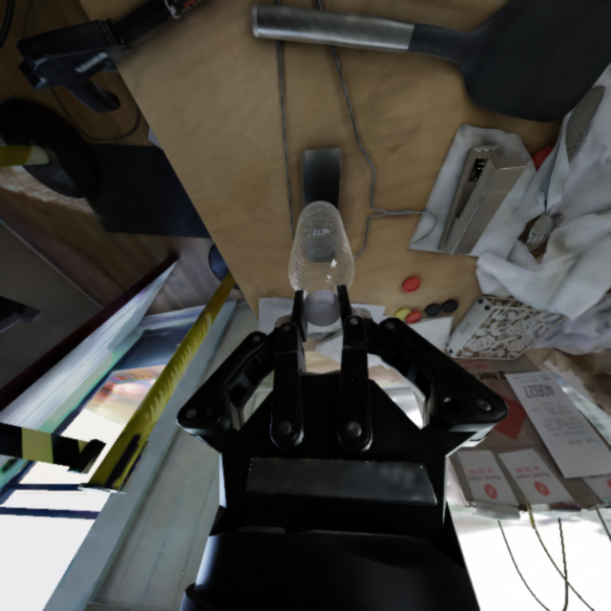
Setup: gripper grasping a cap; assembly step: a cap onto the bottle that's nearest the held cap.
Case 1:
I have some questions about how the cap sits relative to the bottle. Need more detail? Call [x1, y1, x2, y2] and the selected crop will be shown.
[250, 250, 350, 350]
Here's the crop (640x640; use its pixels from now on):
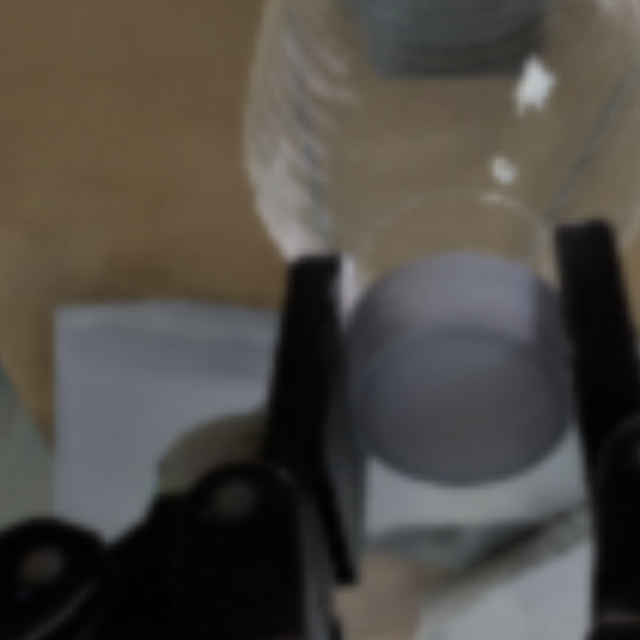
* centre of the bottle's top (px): x=456, y=285
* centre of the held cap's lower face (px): x=458, y=344
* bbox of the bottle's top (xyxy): [349, 194, 566, 368]
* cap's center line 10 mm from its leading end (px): x=460, y=400
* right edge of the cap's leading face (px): x=576, y=341
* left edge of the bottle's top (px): x=347, y=288
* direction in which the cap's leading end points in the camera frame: [0.05, -0.65, 0.76]
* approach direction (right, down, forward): [0.05, -0.64, 0.77]
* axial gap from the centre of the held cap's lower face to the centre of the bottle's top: 10.1 mm

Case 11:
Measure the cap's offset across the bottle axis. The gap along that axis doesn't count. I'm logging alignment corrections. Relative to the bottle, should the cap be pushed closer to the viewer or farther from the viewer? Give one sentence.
It should be pushed closer to the viewer.
